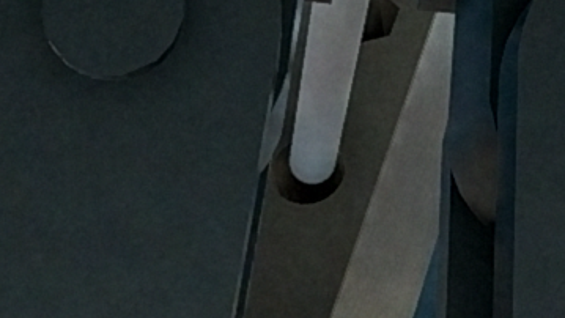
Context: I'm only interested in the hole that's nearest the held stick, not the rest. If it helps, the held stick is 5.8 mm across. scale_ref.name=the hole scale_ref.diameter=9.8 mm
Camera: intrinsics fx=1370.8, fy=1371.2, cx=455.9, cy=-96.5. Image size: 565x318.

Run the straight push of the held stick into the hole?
Not yet. Tilt the held stick's tail end 8.9° to the left and 9.4° further from the camera, pivoting on its leading end. Then push it straight in.
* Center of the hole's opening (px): (308, 170)
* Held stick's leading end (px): (312, 164)
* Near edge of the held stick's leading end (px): (317, 185)
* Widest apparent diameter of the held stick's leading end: 45 px
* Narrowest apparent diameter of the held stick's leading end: 42 px
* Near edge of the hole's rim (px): (316, 202)
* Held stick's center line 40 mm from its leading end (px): (336, 24)
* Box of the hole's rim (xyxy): [271, 137, 345, 204]
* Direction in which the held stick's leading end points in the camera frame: [-0.15, 0.53, 0.83]
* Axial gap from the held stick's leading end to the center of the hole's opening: 2.4 mm
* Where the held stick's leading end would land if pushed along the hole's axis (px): (314, 172)
